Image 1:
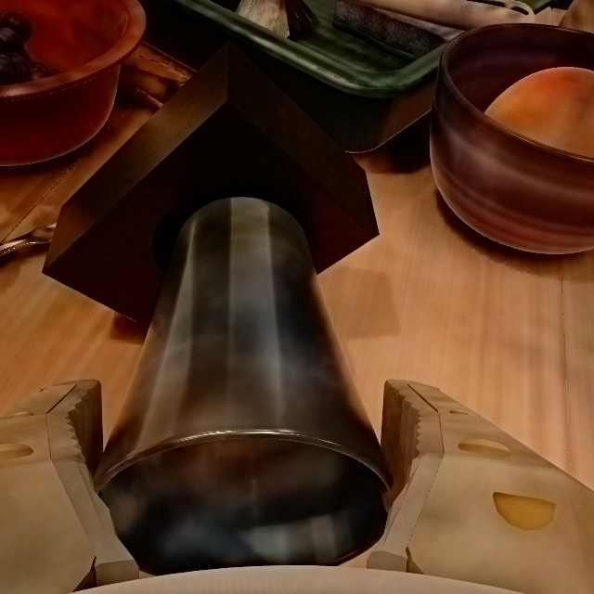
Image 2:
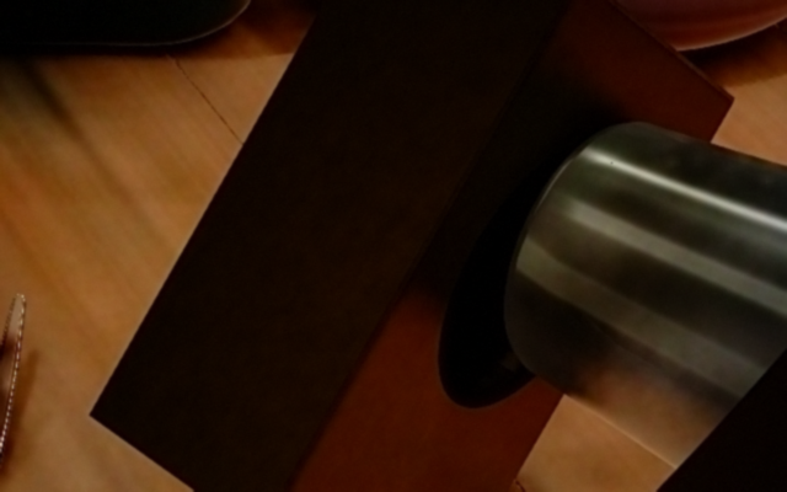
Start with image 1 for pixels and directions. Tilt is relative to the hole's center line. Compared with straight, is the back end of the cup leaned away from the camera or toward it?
Toward the camera
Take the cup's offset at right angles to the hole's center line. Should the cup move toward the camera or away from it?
away
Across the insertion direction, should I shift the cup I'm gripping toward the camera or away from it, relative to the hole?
I should shift it away from the camera.
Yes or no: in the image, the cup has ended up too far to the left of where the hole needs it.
No
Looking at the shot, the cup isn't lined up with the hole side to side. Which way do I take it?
Left
